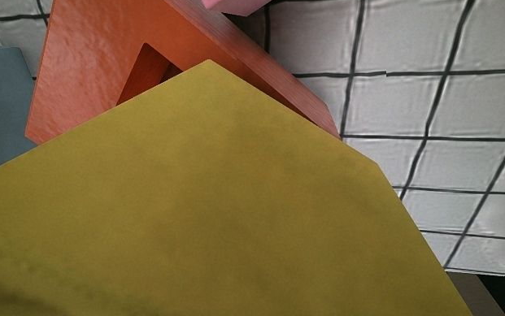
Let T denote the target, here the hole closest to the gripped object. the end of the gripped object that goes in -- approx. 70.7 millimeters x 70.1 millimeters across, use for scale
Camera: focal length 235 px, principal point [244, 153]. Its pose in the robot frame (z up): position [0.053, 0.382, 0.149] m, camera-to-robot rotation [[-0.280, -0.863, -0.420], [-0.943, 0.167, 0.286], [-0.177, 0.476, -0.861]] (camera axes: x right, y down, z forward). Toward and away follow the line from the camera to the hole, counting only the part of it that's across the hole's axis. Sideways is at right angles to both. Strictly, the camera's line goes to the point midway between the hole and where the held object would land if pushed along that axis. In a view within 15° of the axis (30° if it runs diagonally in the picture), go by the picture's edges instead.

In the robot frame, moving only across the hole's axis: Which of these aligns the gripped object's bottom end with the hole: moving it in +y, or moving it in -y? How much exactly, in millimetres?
31.8 mm +y
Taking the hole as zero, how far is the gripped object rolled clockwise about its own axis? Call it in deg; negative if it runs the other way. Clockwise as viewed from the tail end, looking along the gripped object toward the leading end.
-7
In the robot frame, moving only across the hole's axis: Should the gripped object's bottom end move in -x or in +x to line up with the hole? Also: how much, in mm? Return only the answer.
11.5 mm +x
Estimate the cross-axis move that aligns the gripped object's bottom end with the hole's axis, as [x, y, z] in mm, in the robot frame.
[11.5, 31.8, 0.0]
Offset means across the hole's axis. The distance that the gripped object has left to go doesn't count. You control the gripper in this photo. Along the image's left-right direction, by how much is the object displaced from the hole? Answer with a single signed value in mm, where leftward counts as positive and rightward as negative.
-30.8 mm
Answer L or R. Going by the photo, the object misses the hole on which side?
R
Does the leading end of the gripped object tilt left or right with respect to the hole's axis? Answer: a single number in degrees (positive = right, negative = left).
-2
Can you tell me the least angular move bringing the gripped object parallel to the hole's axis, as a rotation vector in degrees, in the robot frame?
[-1, 1, 0]
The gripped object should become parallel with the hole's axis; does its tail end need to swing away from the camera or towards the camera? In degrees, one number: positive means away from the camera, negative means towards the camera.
0
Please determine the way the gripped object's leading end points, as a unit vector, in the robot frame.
[0.02, 0.01, -1.00]
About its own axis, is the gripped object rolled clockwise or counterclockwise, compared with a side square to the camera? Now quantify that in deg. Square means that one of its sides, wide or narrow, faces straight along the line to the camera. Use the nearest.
19 degrees clockwise
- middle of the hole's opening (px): [180, 158]
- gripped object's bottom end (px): [248, 179]
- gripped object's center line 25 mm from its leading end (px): [237, 223]
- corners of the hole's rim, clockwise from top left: [144, 40], [289, 155], [203, 235], [91, 160]
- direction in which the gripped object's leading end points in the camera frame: [0.16, -0.49, 0.85]
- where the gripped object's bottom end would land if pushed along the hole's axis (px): [251, 168]
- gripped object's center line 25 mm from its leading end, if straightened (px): [235, 222]
